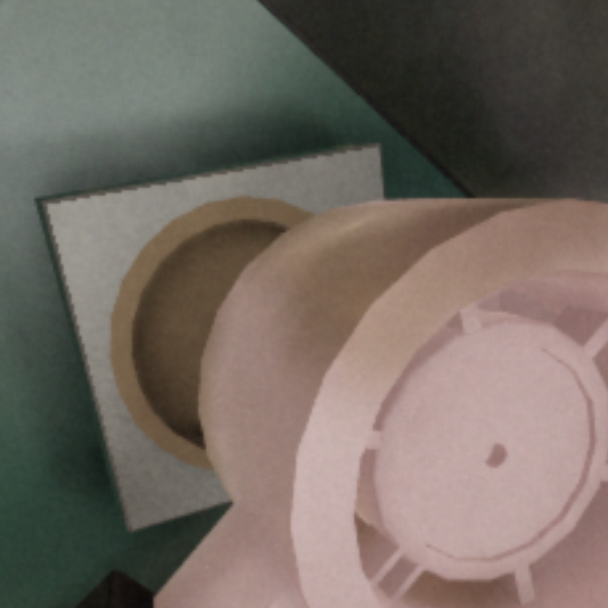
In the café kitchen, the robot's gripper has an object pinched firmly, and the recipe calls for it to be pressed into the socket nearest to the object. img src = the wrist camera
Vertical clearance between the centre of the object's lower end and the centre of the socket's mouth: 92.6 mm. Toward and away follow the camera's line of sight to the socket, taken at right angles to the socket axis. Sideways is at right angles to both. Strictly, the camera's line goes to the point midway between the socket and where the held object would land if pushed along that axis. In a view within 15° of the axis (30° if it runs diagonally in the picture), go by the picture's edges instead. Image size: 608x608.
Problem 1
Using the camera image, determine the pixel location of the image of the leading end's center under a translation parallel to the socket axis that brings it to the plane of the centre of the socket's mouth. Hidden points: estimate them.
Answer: (221, 306)
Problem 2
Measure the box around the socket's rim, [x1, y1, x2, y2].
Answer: [131, 219, 357, 454]
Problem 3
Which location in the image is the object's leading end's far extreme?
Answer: (500, 465)
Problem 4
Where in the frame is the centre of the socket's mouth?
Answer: (250, 342)
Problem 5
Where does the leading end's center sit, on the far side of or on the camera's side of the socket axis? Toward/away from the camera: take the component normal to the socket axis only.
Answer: camera's side
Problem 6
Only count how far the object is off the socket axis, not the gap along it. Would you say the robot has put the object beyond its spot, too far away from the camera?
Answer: No
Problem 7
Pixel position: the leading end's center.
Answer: (375, 390)
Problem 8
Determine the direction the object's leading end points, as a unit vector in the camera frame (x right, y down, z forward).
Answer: [-0.32, -0.30, 0.90]
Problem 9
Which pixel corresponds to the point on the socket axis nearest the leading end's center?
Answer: (413, 444)
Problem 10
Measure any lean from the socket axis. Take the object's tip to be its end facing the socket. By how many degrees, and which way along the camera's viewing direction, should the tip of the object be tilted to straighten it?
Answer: 3° toward the camera
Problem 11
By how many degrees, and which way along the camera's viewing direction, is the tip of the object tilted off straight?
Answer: 3° away from the camera
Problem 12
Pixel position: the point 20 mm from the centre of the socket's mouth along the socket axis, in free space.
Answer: (274, 357)
